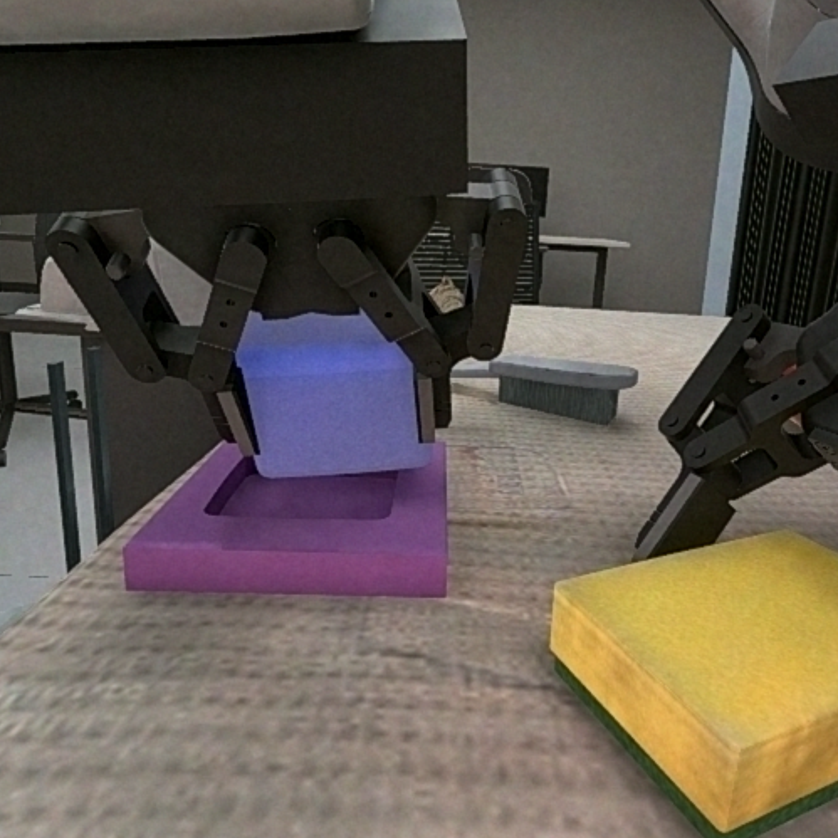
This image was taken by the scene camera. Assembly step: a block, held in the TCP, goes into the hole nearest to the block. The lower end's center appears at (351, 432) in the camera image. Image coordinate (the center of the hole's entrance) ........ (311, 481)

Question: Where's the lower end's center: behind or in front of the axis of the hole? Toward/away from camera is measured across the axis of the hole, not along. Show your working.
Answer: Lower end at (351, 432), hole at (311, 481)
Gap along the axis ≈ 18.4 mm
Pushed straight in, it lands at (351, 471)
Its miss has a component of 8.8 px away from the viewer
Scale that way ≈ 0.87 px/mm
Offset = 8.8 / 0.87 = 10.1 mm
=> Behind

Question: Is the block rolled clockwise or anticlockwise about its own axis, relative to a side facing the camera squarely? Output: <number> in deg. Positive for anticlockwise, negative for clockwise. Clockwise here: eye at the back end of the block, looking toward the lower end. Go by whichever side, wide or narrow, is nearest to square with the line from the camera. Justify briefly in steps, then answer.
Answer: Across its lower end, its midline runs from (272, 437) to (429, 428)
Square to the camera, that would run from (271, 443) to (428, 422)
So it's rolled about 8° clockwise
=> -8

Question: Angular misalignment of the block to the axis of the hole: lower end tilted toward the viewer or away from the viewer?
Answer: Away

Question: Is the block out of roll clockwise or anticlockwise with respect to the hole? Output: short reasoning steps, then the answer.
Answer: Across its lower end, its midline runs from (272, 437) to (429, 428)
Matched to the hole, that would run from (273, 436) to (429, 429)
So it's rolled about 2° anticlockwise
=> Anticlockwise

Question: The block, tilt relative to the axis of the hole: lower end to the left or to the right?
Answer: Right

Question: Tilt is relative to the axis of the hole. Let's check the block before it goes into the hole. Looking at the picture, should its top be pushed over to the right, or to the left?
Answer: Right
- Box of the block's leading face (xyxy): [255, 393, 431, 482]
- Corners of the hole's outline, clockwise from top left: (248, 449), (400, 455), (389, 521), (194, 515)
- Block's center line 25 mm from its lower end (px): (345, 382)
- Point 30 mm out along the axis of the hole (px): (310, 414)
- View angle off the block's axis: 61 degrees
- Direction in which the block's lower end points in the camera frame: [0.03, 0.90, 0.43]
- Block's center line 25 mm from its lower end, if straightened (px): (352, 378)
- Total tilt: 13 degrees
